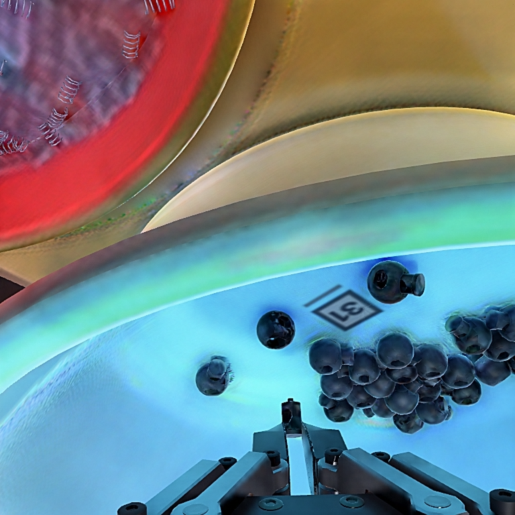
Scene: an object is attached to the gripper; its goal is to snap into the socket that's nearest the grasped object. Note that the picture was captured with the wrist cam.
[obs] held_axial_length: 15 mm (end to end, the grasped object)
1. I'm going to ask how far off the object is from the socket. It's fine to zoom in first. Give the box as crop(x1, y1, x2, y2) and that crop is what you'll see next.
crop(190, 300, 350, 460)
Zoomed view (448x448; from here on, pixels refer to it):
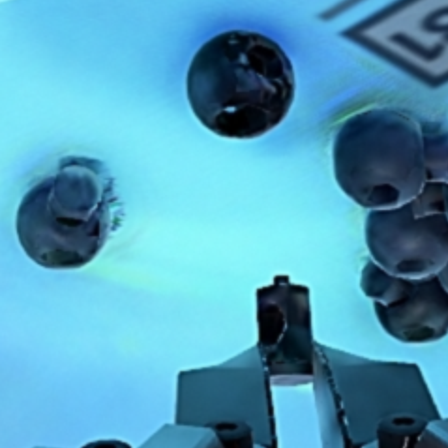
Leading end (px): (281, 276)
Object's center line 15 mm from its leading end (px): (287, 378)
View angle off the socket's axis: 58.3°
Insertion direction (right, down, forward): [-0.02, -0.75, 0.66]
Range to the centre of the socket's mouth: 24.3 cm
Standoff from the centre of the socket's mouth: 25.9 mm
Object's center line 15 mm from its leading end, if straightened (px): (287, 371)
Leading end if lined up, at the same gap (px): (250, 267)
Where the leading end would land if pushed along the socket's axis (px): (271, 130)
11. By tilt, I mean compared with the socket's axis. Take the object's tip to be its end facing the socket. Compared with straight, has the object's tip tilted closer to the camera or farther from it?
Closer to the camera.
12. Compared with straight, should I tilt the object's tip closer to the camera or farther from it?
Farther from the camera.
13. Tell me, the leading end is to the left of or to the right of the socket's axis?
Right
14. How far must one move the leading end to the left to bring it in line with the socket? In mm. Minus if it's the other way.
4.7
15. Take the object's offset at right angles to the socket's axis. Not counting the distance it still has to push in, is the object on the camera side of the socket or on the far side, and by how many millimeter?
On the far side, 3.6 mm.
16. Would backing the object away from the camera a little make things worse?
Yes
